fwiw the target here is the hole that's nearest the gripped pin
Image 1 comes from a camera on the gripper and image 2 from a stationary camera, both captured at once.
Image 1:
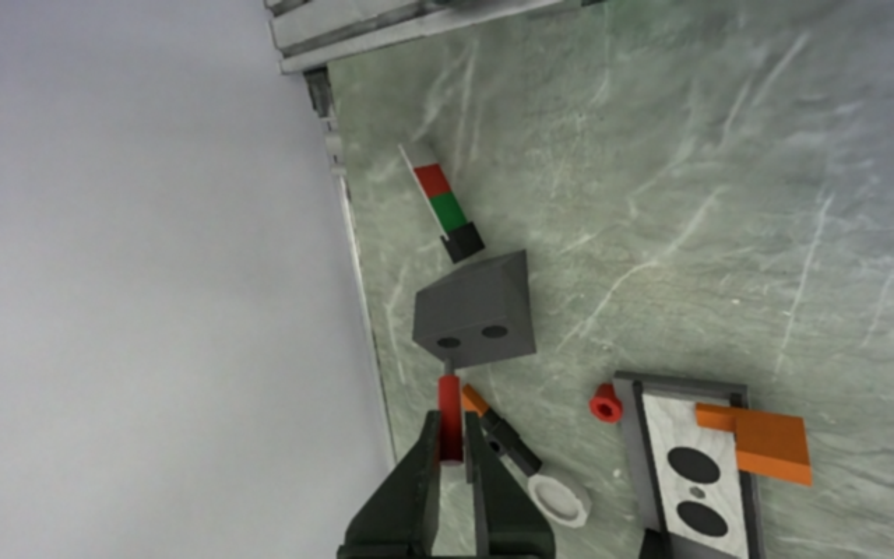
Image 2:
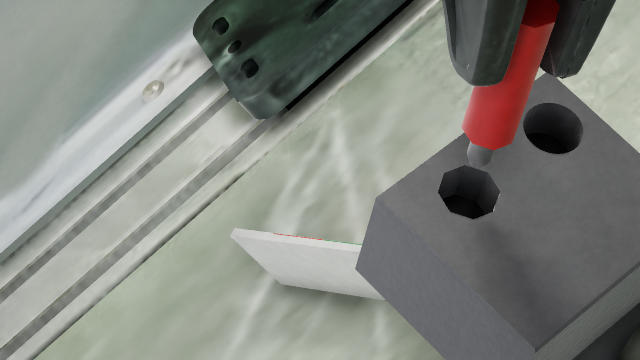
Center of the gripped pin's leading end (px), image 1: (449, 358)
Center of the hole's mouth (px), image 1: (449, 342)
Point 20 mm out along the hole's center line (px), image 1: (448, 375)
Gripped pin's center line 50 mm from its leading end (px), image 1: (450, 452)
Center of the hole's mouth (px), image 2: (469, 192)
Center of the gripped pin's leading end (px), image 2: (477, 162)
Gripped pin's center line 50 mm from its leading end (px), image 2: (524, 20)
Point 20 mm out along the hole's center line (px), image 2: (486, 145)
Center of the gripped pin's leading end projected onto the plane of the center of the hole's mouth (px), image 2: (468, 186)
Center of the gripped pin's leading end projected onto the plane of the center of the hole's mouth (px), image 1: (449, 341)
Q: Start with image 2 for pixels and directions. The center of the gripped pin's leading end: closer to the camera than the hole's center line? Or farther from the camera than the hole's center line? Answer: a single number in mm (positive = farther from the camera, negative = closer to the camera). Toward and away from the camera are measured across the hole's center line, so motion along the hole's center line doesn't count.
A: 1.4
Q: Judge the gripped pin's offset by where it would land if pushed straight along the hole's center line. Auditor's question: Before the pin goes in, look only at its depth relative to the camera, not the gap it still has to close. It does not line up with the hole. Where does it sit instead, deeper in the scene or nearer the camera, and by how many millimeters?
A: Deeper in the scene, 1.4 mm
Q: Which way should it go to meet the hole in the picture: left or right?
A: Right
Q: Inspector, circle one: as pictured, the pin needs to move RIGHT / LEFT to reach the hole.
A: Right
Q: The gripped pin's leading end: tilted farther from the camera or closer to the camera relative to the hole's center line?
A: Closer
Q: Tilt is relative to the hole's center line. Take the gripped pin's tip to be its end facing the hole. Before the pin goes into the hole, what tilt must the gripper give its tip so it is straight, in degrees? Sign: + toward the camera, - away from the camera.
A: -4°
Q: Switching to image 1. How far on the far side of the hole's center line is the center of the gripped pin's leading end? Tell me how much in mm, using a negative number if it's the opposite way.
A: -1.5
